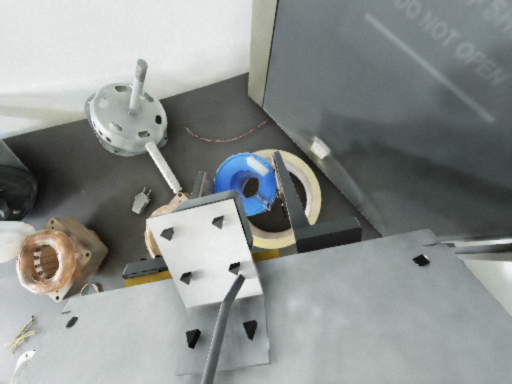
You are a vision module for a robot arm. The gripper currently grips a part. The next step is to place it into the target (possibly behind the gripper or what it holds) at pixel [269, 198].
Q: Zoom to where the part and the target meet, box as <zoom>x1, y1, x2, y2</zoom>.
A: <zoom>150, 120, 330, 300</zoom>
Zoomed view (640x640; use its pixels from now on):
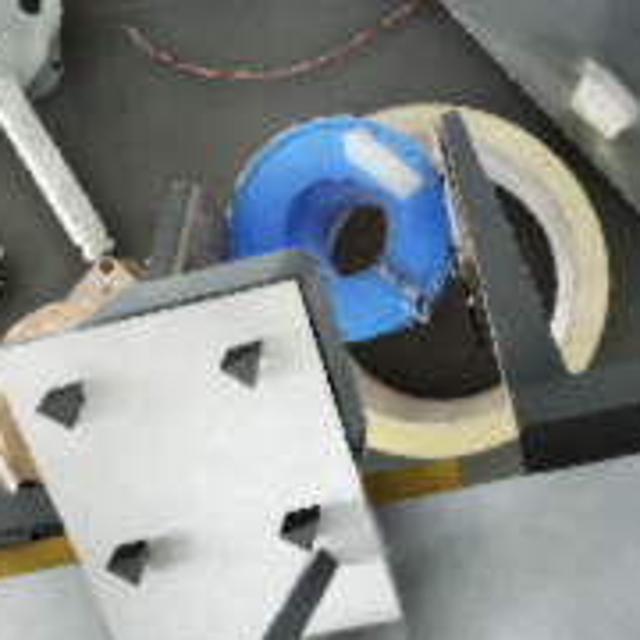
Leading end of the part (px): (368, 245)
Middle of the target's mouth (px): (424, 278)
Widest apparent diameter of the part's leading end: 178 px
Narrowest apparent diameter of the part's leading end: 174 px
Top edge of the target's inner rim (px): (424, 134)
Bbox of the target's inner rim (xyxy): [285, 135, 572, 423]
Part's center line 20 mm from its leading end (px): (355, 238)
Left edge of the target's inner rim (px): (284, 278)
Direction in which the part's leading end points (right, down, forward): [0.15, 0.07, 0.99]
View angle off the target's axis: 6°
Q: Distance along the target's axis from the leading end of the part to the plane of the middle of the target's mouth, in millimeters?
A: Hard to tell when looking along the axis: roughly 0 to 16 mm. A side view would settle it.
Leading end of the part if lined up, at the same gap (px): (424, 278)
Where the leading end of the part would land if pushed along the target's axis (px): (368, 245)
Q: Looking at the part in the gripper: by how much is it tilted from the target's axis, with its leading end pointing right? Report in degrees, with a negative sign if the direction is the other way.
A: -1
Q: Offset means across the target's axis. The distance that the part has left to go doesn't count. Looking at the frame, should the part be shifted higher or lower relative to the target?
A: Lower
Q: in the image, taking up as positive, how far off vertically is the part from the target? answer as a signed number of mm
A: +9.1 mm
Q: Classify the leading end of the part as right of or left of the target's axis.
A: Left
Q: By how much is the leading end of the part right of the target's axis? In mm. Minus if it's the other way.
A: -15.7
